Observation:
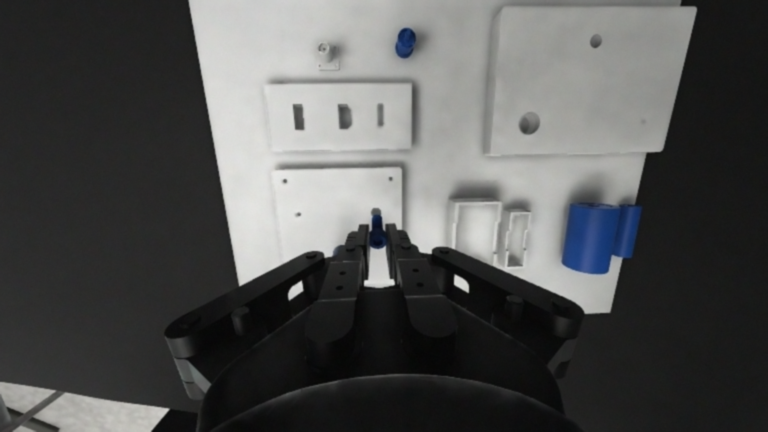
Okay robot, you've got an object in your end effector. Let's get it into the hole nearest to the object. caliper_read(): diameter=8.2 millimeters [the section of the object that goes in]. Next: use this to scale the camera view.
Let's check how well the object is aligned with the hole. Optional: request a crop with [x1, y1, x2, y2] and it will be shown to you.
[340, 180, 440, 280]
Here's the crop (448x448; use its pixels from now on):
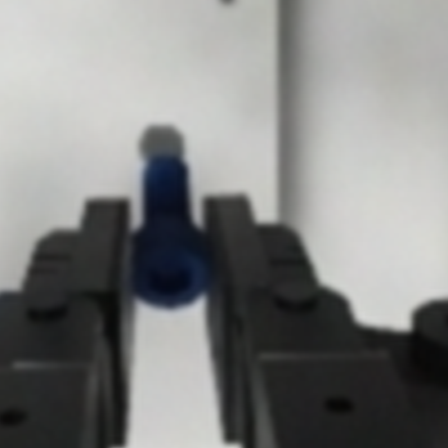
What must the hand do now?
Swing the object's rear end 23° up in the image, pivoting on its leading end. Move the object 0.5 mm left. Then push it straight in.
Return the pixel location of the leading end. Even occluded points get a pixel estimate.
[165, 171]
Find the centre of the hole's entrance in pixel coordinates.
[162, 146]
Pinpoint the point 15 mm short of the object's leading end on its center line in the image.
[167, 225]
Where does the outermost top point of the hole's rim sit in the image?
[162, 124]
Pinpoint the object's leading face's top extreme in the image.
[165, 152]
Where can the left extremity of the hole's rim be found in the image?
[139, 147]
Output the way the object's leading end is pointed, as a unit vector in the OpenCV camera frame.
[-0.05, -0.58, 0.81]
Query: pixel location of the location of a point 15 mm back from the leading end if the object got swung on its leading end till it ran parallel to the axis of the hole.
[166, 192]
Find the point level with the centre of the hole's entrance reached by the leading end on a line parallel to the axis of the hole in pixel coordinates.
[164, 146]
